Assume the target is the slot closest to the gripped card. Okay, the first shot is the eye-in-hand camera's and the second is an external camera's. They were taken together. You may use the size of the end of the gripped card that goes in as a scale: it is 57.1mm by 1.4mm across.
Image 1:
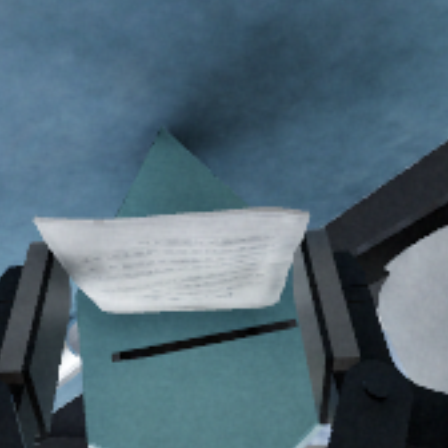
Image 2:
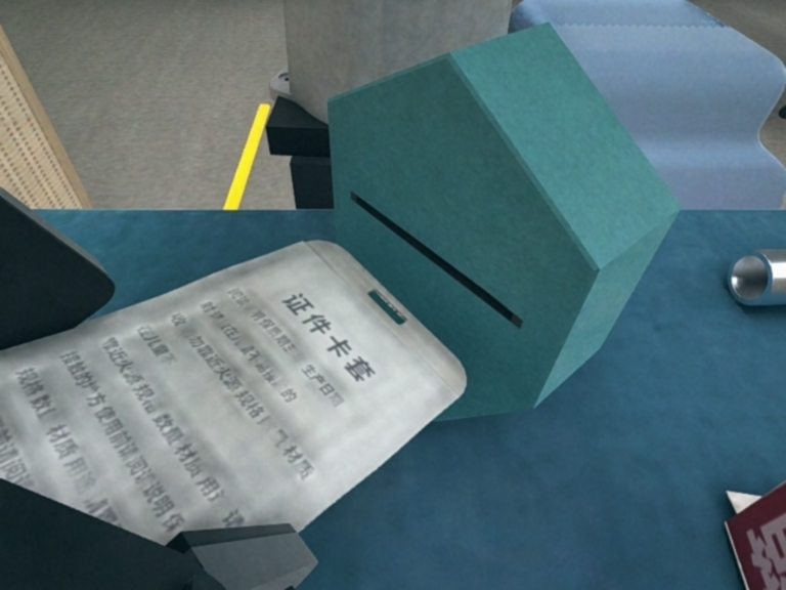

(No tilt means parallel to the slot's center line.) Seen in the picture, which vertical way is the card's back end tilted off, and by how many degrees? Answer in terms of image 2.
Up, 2.4°
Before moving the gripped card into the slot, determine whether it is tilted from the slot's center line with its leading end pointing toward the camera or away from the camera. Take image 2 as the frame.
Away
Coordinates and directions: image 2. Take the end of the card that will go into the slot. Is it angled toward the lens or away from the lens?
Away from the lens
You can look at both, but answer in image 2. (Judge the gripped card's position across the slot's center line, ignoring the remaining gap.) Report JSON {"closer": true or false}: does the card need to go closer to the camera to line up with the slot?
{"closer": true}
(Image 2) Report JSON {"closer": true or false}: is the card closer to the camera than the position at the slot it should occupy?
{"closer": false}
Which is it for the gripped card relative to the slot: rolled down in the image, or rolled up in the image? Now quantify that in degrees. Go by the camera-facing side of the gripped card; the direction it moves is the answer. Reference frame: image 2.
Down, 9.3°
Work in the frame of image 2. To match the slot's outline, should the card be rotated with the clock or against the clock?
against
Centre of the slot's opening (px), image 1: (206, 340)
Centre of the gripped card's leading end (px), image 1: (189, 309)
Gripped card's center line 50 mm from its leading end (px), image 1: (181, 272)
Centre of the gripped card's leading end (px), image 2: (397, 300)
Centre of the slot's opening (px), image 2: (425, 250)
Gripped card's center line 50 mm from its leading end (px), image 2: (219, 398)
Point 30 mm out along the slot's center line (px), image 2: (331, 303)
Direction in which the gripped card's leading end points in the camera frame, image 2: [0.68, -0.36, 0.64]
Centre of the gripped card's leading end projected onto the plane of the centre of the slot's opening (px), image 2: (434, 278)
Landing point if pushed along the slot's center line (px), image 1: (189, 324)
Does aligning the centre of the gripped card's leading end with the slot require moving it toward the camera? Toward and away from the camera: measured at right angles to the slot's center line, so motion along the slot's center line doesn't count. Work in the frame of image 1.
Yes
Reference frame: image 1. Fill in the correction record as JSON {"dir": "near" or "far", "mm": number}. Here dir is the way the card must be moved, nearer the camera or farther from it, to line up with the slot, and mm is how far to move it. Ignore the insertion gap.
{"dir": "near", "mm": 5}
